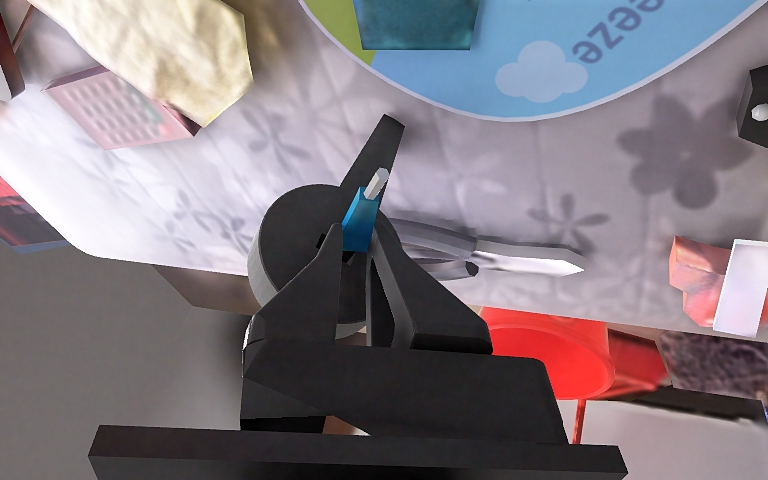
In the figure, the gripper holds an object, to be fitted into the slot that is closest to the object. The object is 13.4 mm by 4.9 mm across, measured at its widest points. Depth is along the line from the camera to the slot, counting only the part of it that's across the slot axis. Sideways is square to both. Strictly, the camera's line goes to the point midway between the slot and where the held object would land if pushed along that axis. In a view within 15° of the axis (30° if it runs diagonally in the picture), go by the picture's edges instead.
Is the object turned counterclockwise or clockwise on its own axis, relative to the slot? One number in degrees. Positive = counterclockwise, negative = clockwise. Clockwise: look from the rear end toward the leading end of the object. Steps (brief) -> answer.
Across its leading end, its midline runs from [334, 243] to [368, 248]
Matched to the slot, that would run from [335, 239] to [367, 253]
So it's rolled about 17° counterclockwise
=> 17

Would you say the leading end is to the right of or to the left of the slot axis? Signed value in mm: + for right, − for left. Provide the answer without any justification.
3.8

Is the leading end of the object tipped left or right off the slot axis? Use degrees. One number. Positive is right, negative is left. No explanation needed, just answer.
8

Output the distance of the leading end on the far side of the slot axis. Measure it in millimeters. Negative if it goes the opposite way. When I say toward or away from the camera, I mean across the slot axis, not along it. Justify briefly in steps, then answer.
Leading end at [351, 246], slot at [336, 249]
Gap along the axis ≈ 9.9 mm
Pushed straight in, it lands at [342, 256]
Its miss has a component of 2.2 px to the near side
Scale that way ≈ 2.09 px/mm
Offset = 2.2 / 2.09 = 1.1 mm
=> -1.1

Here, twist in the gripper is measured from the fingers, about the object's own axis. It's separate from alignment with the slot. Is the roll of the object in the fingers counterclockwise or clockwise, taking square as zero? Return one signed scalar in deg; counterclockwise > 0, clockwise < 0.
-1

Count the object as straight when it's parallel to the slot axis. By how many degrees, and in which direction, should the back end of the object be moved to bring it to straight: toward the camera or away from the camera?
9°, away from the camera
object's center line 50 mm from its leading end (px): [377, 177]
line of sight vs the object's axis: 26°
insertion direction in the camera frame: [-0.41, 0.45, 0.79]
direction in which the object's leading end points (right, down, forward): [-0.21, 0.43, 0.88]
